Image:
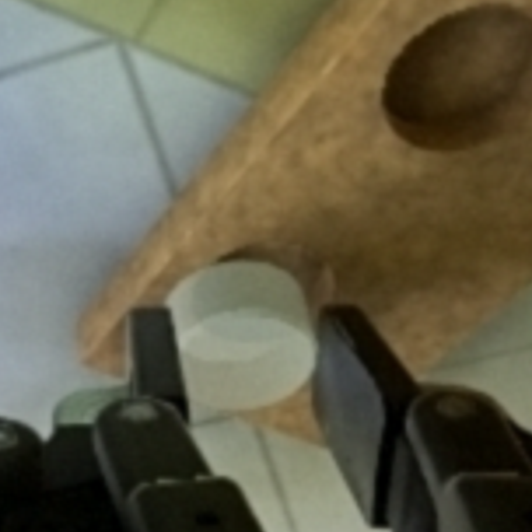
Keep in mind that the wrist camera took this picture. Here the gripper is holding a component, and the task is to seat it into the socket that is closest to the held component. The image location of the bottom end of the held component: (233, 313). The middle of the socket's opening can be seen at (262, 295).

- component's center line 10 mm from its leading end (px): (241, 353)
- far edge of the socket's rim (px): (271, 341)
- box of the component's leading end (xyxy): [162, 260, 305, 361]
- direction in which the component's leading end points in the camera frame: [-0.03, -0.66, 0.75]
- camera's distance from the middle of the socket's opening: 18.3 cm
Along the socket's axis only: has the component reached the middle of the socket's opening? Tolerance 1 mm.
no
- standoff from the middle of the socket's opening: 6 mm
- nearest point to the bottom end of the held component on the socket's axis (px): (267, 317)
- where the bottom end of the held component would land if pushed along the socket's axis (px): (229, 291)
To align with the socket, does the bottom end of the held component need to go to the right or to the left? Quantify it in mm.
right, 6 mm
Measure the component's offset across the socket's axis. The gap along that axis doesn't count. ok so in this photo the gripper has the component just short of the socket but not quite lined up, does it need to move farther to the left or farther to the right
farther to the right
